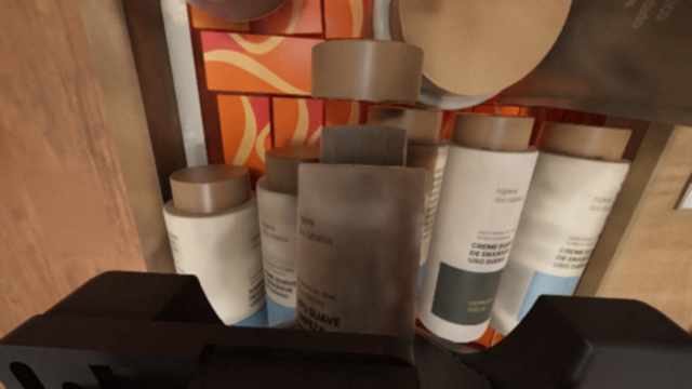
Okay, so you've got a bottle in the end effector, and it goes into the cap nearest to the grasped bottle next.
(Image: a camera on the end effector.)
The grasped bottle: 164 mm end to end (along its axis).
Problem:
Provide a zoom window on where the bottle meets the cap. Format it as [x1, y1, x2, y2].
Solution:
[220, 0, 550, 330]
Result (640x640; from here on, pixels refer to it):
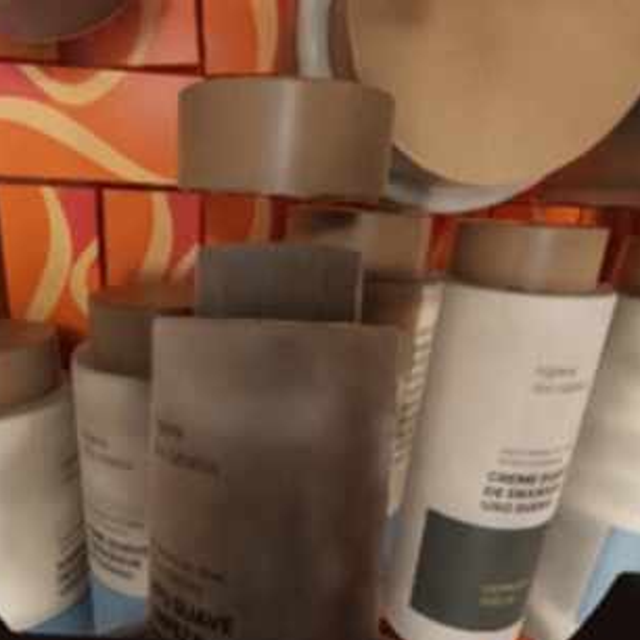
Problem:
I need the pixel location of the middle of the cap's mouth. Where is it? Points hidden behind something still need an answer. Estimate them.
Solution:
(280, 196)
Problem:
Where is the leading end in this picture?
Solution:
(278, 254)
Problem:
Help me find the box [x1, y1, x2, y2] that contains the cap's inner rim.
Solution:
[189, 191, 373, 200]
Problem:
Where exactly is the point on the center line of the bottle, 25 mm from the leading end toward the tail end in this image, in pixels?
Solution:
(273, 360)
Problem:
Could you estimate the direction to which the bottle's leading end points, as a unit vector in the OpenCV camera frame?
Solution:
[0.04, -0.99, -0.12]
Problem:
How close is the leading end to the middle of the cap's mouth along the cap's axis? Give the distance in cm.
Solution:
1.3 cm
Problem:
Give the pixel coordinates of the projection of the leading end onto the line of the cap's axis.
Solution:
(276, 255)
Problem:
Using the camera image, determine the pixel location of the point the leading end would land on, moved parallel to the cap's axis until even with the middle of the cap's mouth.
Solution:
(282, 196)
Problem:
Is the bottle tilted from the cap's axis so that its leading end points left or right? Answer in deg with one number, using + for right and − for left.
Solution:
-1
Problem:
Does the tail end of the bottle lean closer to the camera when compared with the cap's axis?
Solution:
yes
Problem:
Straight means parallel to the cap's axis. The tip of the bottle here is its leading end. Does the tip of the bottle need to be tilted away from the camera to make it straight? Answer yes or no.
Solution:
no
